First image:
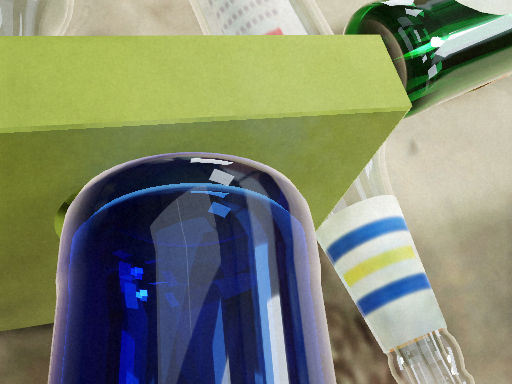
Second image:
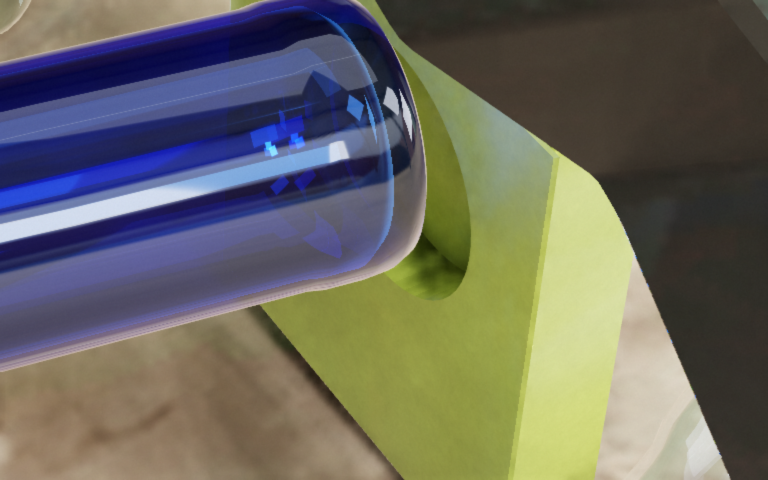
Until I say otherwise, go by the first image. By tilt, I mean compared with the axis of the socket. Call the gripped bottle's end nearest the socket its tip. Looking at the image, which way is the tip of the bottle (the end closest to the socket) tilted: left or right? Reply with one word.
right
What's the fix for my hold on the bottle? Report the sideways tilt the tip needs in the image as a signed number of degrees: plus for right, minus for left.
-8°
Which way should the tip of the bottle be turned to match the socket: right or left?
Left
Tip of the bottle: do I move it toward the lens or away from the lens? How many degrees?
Toward the lens, 2°
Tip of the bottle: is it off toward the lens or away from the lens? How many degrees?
Away from the lens, 2°
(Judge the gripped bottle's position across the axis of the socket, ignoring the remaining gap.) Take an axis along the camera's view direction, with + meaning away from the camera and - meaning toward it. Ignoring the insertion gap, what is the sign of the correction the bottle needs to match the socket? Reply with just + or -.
+
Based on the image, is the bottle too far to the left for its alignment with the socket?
No
